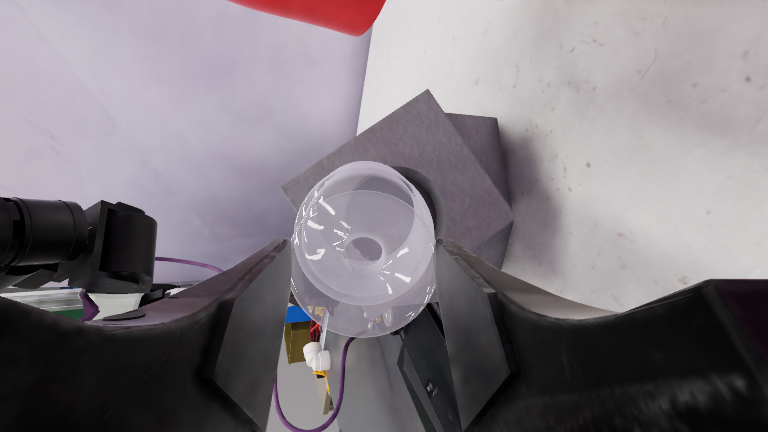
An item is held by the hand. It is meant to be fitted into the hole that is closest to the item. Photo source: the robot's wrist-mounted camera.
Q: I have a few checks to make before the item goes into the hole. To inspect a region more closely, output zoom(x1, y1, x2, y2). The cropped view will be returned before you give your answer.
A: zoom(200, 80, 520, 400)
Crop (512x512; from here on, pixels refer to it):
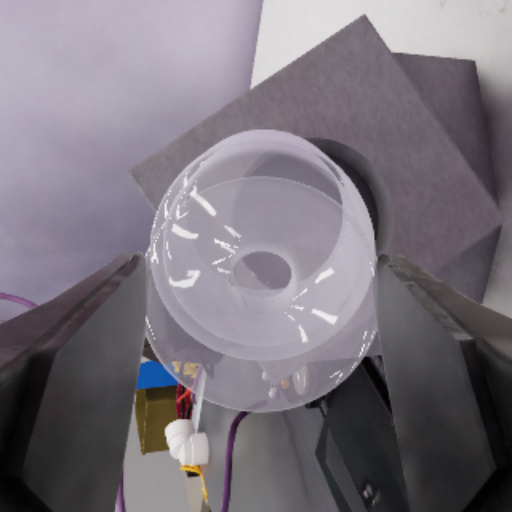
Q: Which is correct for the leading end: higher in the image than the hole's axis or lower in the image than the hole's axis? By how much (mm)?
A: Higher, 0.7 mm
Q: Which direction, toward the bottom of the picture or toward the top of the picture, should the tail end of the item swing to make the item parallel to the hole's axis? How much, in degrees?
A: Up, 13°
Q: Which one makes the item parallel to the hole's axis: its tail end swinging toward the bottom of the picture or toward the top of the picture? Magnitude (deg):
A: Up, 13°
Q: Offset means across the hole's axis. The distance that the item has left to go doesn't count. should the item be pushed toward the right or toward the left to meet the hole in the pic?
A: toward the right
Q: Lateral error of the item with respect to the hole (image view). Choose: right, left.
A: Left
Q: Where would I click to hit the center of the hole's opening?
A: [313, 219]
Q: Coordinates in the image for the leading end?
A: [264, 214]
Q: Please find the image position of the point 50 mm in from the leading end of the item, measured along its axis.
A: [263, 241]
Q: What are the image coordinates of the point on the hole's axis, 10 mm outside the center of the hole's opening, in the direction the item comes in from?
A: [315, 218]
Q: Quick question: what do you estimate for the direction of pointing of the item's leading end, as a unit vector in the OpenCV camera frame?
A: [-0.04, -0.18, 0.98]
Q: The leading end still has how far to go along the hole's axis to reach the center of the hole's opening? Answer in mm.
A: Can't tell exactly when looking along the axis: about 7 to 37 mm. A look from the side would help.
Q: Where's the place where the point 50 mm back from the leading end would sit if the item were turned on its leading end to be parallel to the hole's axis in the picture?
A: [269, 206]
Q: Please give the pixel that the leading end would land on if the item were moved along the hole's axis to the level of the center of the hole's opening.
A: [263, 217]
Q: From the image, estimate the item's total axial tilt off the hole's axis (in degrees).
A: 13°
